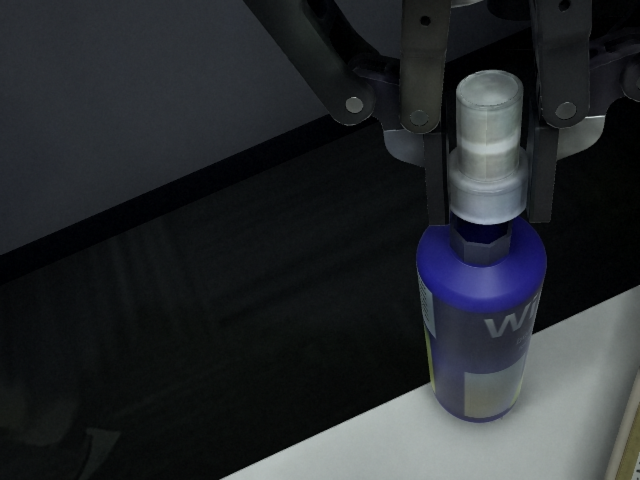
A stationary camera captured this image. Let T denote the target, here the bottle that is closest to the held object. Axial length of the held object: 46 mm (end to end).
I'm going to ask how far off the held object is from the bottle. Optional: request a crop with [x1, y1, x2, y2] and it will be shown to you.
[400, 50, 640, 290]
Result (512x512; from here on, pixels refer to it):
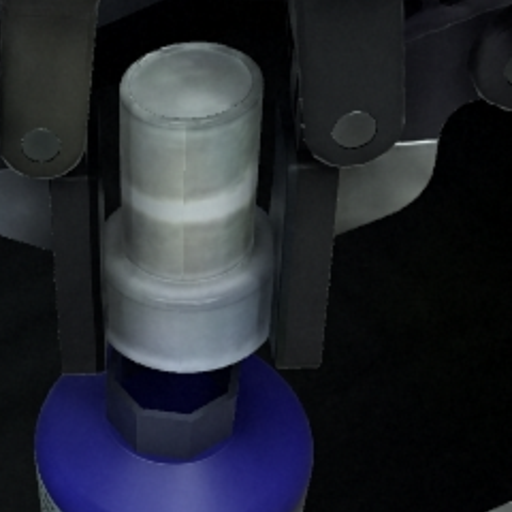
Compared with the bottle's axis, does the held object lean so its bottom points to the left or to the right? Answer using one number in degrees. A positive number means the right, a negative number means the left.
1
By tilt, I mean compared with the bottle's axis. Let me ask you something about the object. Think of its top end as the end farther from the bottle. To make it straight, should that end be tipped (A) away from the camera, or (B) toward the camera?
B
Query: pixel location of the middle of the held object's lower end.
(184, 308)
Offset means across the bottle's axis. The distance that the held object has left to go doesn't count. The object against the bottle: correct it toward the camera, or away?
toward the camera
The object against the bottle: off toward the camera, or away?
away
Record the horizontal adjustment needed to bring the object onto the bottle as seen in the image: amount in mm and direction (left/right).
1.2 mm left
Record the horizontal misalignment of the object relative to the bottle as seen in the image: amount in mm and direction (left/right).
1.2 mm right
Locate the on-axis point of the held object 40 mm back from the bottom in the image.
(189, 111)
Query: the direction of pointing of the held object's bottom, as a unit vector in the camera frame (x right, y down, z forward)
[0.20, 0.64, 0.74]
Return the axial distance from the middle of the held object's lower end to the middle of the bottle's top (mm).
12.7 mm
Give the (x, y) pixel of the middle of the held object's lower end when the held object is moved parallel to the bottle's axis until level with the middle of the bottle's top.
(181, 355)
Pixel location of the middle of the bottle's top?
(173, 367)
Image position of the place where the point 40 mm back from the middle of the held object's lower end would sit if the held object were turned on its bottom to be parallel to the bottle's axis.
(196, 124)
